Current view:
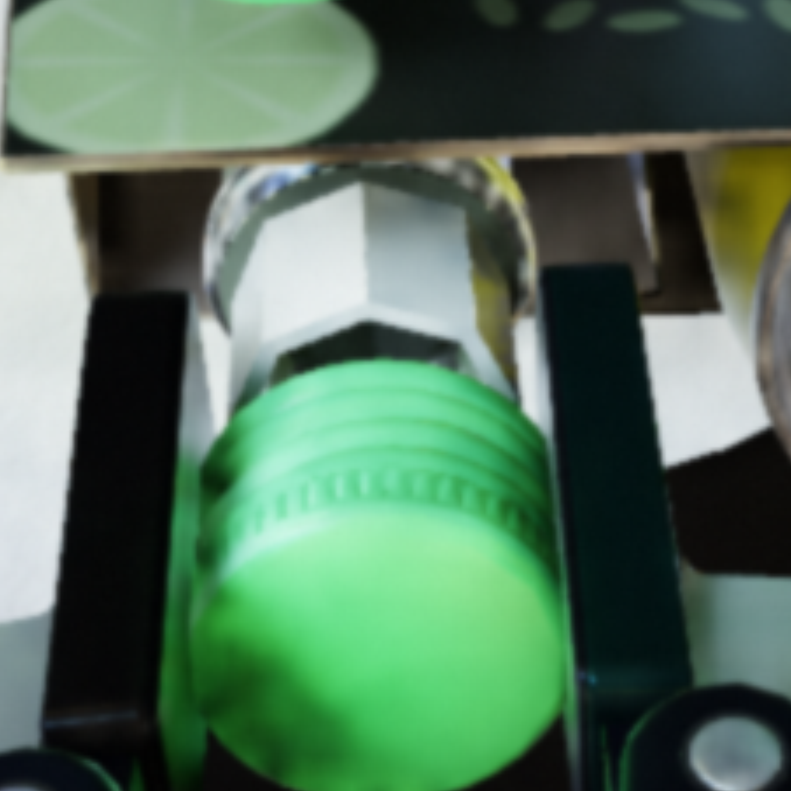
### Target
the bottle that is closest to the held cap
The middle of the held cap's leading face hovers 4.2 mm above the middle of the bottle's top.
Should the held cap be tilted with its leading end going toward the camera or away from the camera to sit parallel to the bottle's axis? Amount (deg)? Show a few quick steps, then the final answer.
If it were straight, the held cap would be seen about 44° from end-on
It's seen about 38° from end-on
Its tail end leans 44 - 38 = 6° toward the camera, so its leading end points away from the camera
=> toward, 6°
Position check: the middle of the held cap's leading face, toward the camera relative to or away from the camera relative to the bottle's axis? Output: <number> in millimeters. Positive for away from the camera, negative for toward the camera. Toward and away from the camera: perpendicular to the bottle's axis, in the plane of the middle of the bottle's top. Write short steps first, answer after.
Leading end at (379, 498), bottle at (375, 414)
Gap along the axis ≈ 4.2 mm
Pushed straight on, it lands at (378, 457)
Its miss has a component of 43.1 px away from the camera
Scale that way ≈ 10.6 px/mm
Offset = 43.1 / 10.6 = 4.1 mm
=> 4.1
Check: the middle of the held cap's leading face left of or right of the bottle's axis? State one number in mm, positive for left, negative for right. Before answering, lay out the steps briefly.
Leading end at (379, 498), bottle at (375, 414)
Gap along the axis ≈ 4.2 mm
Pushed straight on, it lands at (378, 457)
Its miss has a component of 1.5 px right
Scale that way ≈ 14.19 px/mm
Offset = 1.5 / 14.19 = 0.1 mm
=> -0.1
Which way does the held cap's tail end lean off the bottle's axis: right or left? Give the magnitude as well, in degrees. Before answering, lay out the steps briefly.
Leading end at (379, 498)
10 mm back along its center line: (382, 594)
If it were straight, that would be at (383, 604)
The difference has a component of 1.4 px left
At about 15.22 px/mm, that's 1.4 / 15.22 = 0.1 mm
Its tail end leans asin(0.1 / 10) = 1° that way, so its leading end points right
=> left, 1°
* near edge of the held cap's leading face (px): (374, 347)
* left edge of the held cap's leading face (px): (195, 506)
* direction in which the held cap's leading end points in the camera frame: [-0.06, -0.48, 0.88]
